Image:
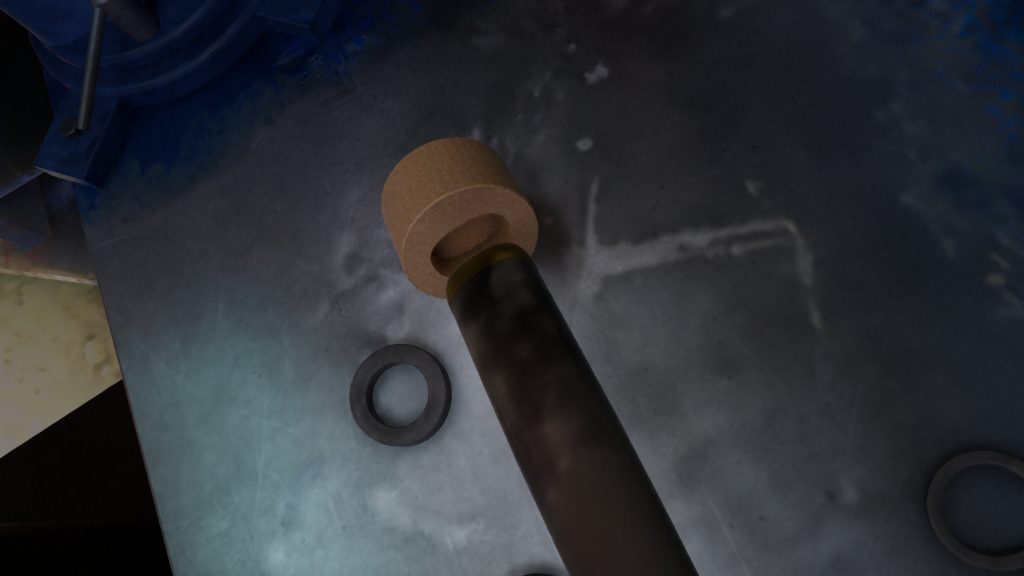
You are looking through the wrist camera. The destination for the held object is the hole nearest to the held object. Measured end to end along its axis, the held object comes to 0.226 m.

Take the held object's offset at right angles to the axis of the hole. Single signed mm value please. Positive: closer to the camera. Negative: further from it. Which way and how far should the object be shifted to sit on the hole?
-15.0

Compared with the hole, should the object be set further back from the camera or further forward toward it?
Further back

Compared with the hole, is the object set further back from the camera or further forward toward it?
Further forward

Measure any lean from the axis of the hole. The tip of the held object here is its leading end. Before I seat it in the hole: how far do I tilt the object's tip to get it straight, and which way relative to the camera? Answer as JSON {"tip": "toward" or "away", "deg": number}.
{"tip": "toward", "deg": 5}
